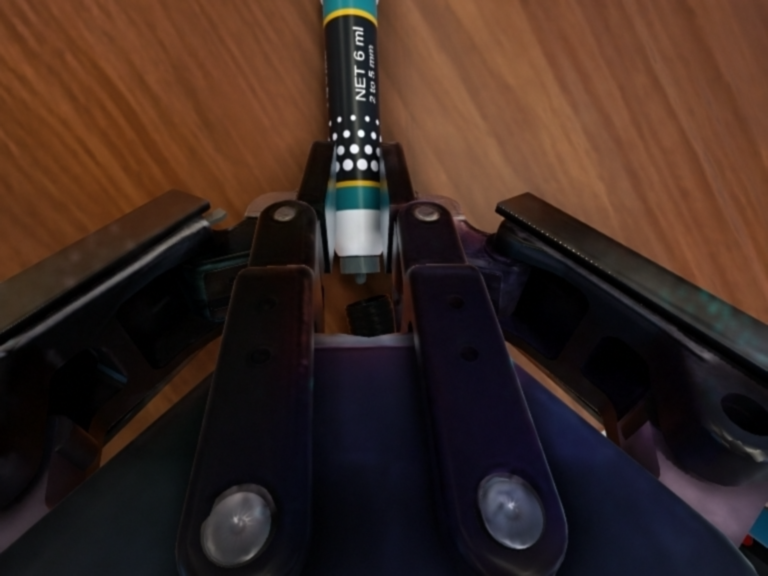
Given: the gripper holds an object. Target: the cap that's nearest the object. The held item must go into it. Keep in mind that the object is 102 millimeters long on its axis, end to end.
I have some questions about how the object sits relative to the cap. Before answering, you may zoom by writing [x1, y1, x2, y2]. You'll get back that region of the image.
[260, 160, 450, 350]
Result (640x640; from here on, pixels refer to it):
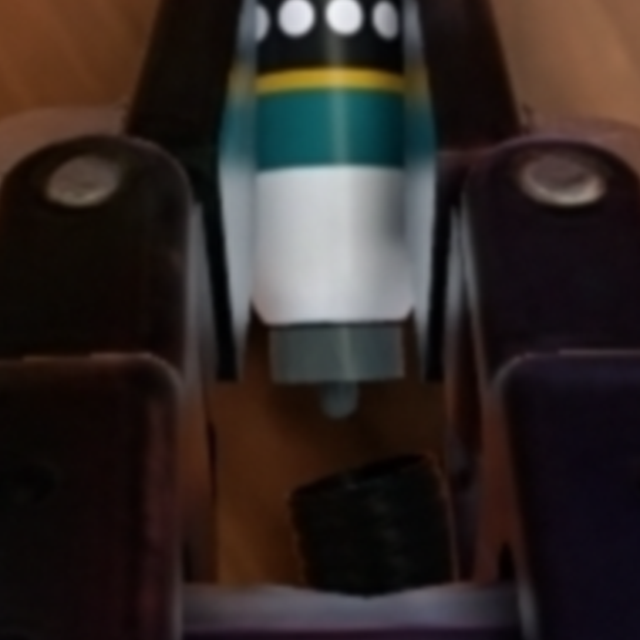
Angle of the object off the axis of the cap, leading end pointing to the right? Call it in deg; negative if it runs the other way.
-13.8
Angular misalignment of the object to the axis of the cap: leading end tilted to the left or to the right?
Left
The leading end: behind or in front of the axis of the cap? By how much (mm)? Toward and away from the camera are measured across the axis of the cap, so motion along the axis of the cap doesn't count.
Unclear from this view: probably between 3.0 mm in front and 9.0 mm behind. I'd look again from closer, or from another side.
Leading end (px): [339, 417]
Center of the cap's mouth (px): [358, 475]
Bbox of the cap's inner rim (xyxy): [289, 453, 428, 497]
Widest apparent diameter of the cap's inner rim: 145 px
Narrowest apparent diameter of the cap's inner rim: 18 px
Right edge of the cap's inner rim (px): [428, 455]
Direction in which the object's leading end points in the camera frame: [0.04, 1.00, 0.07]
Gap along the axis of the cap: 6.0 mm
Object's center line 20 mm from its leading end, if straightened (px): [281, 216]
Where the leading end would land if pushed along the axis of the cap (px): [356, 476]
